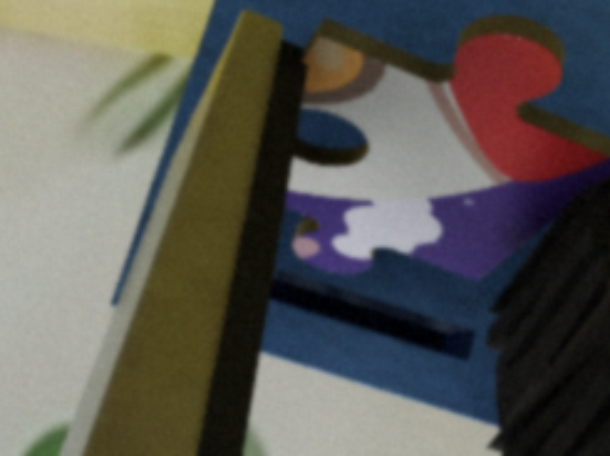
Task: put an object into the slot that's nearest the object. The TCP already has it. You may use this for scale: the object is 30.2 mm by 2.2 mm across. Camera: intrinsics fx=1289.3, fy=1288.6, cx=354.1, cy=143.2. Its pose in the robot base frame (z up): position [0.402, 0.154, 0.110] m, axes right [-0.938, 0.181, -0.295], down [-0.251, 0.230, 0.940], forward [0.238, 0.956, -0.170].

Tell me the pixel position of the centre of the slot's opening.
[349, 307]
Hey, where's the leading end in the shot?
[320, 260]
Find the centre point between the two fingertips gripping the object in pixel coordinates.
[410, 176]
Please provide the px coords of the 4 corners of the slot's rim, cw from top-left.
[231, 254], [476, 331], [467, 361], [221, 283]
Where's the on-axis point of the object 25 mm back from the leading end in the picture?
[407, 167]
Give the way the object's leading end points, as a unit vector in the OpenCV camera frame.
[-0.36, 0.44, 0.82]
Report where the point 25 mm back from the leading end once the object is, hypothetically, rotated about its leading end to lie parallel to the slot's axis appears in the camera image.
[333, 242]
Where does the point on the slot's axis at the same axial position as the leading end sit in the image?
[357, 304]
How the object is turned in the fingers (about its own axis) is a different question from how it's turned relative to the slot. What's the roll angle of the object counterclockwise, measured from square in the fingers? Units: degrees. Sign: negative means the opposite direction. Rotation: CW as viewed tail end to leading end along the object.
0
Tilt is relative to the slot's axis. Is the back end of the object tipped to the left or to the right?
right
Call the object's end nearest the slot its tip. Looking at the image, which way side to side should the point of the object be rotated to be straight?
Right
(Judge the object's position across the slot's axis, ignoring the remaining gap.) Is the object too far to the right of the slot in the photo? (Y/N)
N
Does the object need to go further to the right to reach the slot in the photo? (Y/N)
Y
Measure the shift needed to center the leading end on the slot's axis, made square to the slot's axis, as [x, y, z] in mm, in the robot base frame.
[-5.3, 1.5, 3.5]
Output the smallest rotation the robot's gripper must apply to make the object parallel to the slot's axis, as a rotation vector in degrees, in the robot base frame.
[-22, 6, 11]
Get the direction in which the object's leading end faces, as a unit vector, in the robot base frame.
[0.43, 0.82, 0.38]
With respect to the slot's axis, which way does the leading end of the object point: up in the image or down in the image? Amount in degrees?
18° down
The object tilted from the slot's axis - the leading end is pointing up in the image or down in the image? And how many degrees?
18° down
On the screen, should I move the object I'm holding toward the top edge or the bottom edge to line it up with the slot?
bottom
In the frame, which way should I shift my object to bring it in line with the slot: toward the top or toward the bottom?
bottom
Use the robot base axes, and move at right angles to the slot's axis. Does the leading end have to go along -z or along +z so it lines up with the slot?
+z
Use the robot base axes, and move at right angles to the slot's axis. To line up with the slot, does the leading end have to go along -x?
Yes
